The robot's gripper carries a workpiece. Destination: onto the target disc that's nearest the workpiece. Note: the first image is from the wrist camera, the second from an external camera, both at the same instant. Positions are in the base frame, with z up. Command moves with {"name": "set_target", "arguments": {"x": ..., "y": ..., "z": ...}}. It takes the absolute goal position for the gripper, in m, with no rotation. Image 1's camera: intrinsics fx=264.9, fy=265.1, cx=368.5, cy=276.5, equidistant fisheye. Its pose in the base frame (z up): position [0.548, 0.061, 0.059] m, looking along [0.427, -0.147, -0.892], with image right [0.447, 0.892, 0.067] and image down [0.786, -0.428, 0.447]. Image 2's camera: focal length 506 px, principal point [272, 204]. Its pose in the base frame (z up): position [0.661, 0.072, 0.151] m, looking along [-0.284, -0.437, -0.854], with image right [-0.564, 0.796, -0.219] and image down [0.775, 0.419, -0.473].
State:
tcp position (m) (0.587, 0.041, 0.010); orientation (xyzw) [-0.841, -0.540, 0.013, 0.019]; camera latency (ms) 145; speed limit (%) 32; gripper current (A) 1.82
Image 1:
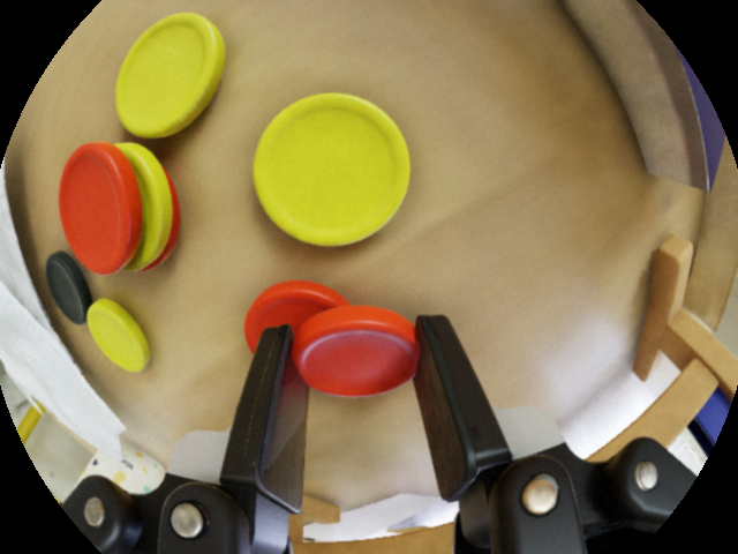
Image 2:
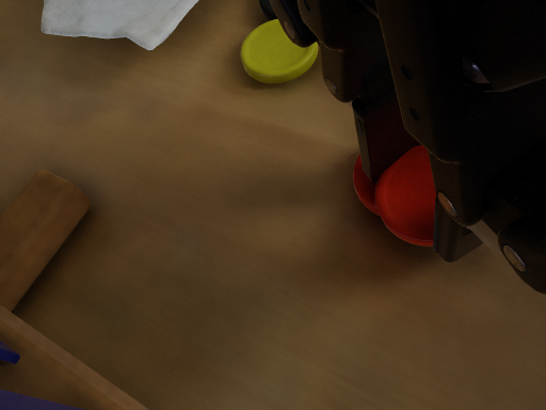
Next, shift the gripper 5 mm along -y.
{"name": "set_target", "arguments": {"x": 0.587, "y": 0.036, "z": 0.010}}
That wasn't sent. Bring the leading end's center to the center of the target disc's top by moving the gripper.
{"name": "set_target", "arguments": {"x": 0.581, "y": 0.028, "z": 0.007}}
